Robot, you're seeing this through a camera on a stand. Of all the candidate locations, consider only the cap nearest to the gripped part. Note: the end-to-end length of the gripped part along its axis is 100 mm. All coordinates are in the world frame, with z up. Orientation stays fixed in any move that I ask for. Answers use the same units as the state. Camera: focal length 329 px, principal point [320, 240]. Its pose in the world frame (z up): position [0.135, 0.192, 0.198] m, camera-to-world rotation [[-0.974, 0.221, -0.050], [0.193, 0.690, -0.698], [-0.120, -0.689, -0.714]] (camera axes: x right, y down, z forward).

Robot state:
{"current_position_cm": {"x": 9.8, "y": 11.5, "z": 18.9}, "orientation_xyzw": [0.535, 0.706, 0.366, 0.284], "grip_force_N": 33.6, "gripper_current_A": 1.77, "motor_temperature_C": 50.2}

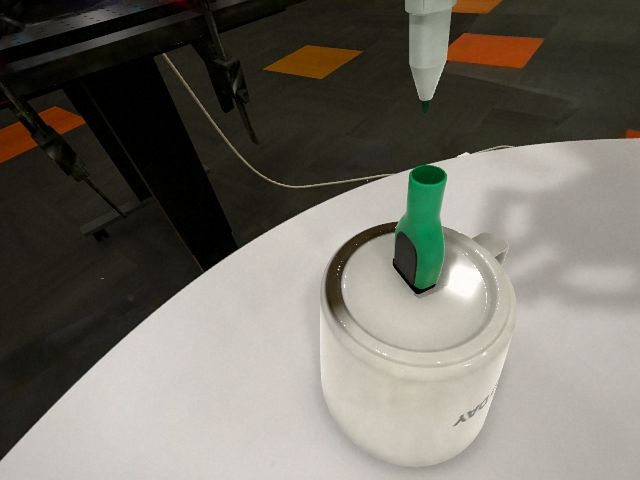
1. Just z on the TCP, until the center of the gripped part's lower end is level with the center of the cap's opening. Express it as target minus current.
{"x": 0.0, "y": 0.0, "z": -1.7}
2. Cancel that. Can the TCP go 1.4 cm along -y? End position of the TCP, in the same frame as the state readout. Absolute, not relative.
{"x": 9.8, "y": 10.1, "z": 18.9}
